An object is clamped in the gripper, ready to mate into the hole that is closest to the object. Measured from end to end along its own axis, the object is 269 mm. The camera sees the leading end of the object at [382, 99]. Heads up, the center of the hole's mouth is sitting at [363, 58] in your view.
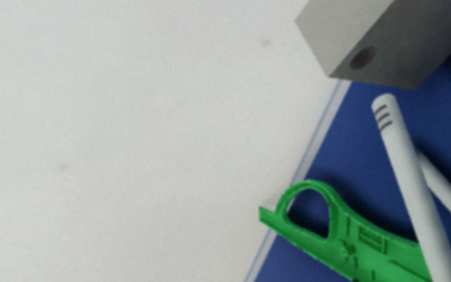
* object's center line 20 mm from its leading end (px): [406, 159]
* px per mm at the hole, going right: 3.2
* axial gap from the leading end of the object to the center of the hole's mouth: 18 mm
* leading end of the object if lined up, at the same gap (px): [391, 103]
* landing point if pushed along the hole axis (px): [354, 53]
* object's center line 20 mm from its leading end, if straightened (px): [417, 155]

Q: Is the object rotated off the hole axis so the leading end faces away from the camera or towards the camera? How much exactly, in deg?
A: away, 4.7°

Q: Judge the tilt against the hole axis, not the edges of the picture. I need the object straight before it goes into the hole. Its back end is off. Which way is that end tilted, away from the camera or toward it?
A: Toward the camera.

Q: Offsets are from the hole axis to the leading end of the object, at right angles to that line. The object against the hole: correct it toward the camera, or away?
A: away

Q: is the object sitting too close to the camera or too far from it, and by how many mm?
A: too close to the camera, 5 mm

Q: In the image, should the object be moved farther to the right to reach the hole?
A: Yes

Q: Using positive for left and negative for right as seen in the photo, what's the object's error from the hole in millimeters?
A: +2 mm

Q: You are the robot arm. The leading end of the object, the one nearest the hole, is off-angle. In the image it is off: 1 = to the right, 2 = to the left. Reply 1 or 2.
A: 1
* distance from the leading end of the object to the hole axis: 5 mm
